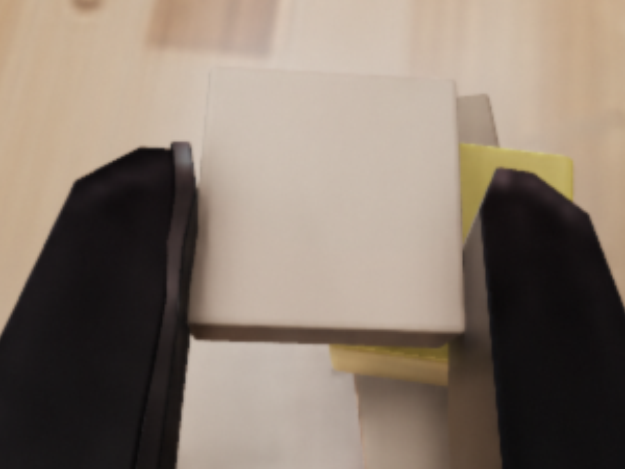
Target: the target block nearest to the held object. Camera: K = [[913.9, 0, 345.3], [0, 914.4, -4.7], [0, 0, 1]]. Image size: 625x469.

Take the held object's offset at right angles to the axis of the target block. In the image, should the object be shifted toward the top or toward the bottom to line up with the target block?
Toward the bottom
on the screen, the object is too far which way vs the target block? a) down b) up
b
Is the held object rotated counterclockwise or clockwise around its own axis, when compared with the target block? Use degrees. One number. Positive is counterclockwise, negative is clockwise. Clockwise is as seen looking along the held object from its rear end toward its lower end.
6
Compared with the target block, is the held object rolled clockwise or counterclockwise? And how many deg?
6° counterclockwise
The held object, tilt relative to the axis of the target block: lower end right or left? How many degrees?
6° left
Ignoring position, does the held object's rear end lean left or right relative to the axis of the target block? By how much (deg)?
6° right
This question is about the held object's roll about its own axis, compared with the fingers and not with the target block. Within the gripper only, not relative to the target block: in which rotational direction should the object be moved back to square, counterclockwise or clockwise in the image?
Clockwise
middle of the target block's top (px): [456, 245]
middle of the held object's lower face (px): [322, 221]
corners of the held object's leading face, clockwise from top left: [213, 105], [435, 117], [442, 349], [191, 341]
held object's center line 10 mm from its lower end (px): [328, 200]
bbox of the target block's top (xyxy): [324, 126, 576, 380]
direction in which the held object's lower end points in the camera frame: [-0.10, 0.46, 0.88]
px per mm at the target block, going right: 8.0
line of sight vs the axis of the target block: 14°
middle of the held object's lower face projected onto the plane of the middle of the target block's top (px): [322, 224]
